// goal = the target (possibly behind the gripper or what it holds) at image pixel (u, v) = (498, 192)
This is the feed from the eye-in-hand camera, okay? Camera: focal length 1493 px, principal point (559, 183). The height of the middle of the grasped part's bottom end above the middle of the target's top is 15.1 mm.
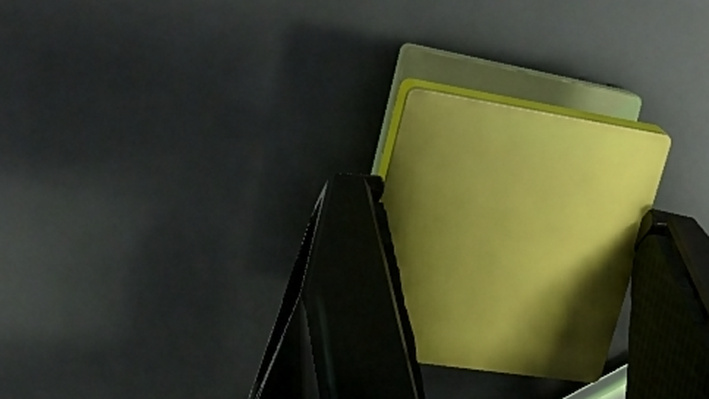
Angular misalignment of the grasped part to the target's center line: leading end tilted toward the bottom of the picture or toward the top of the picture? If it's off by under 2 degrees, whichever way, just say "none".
up
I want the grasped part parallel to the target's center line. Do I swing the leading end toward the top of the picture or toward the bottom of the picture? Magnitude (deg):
down, 5 degrees
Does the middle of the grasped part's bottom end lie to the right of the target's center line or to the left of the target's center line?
left
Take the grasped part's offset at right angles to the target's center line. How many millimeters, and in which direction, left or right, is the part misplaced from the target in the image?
3 mm, left
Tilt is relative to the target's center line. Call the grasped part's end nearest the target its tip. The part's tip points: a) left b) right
a
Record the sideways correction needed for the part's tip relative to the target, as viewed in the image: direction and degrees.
Right, 2°
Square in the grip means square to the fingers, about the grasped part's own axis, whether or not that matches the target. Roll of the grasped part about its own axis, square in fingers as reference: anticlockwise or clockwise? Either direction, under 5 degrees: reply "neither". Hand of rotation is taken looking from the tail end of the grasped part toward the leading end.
neither
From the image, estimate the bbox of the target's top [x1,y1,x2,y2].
[348, 44, 645, 328]
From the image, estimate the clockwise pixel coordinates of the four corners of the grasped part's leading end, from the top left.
(401, 76), (662, 125), (589, 370), (336, 340)
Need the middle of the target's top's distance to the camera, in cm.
16.0 cm
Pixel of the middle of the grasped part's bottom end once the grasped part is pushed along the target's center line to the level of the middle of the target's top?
(466, 192)
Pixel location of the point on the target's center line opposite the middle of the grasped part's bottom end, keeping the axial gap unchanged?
(535, 232)
